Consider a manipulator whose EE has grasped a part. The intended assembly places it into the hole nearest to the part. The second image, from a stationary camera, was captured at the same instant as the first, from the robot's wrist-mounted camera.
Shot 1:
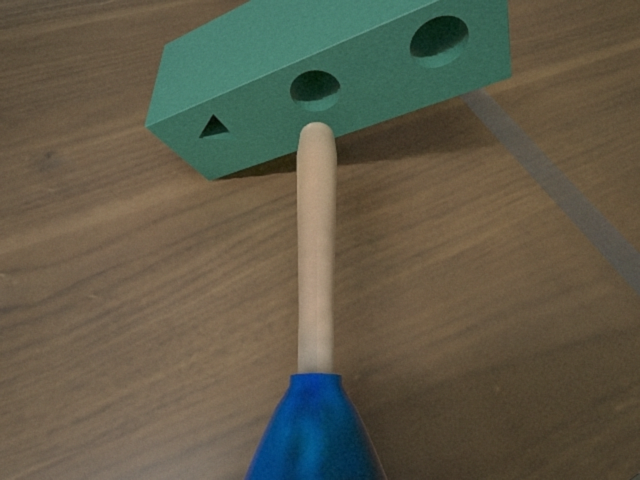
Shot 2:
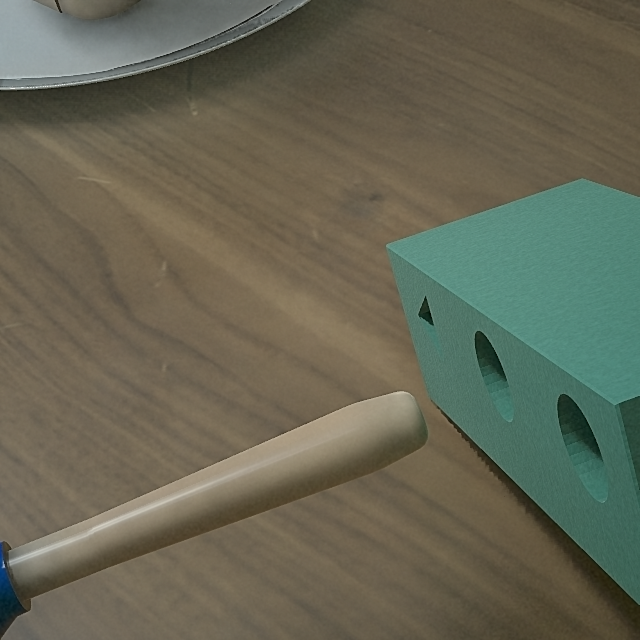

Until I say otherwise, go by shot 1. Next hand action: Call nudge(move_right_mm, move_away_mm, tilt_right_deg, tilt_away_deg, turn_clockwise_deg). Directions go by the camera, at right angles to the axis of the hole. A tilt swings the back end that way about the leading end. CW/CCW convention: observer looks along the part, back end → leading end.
nudge(-0.2, -3.9, 2, -5, 0)
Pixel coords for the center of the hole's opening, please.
(315, 91)
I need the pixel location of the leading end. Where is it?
(317, 129)
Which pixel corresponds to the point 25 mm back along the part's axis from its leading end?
(316, 179)
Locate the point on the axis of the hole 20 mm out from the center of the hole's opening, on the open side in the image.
(316, 125)
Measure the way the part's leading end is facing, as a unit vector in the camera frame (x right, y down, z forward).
[0.00, -0.91, 0.40]
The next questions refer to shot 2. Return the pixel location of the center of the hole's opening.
(493, 376)
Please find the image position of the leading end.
(421, 414)
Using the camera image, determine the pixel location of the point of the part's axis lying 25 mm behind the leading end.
(321, 454)
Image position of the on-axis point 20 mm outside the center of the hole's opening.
(413, 404)
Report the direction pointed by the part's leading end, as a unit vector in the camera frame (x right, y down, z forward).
[0.93, -0.37, 0.05]
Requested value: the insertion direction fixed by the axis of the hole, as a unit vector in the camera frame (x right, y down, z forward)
[0.94, -0.32, 0.13]
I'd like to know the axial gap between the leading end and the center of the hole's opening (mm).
18.7
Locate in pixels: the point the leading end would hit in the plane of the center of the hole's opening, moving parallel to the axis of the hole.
(495, 388)
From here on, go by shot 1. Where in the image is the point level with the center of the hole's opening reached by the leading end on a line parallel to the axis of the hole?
(316, 98)
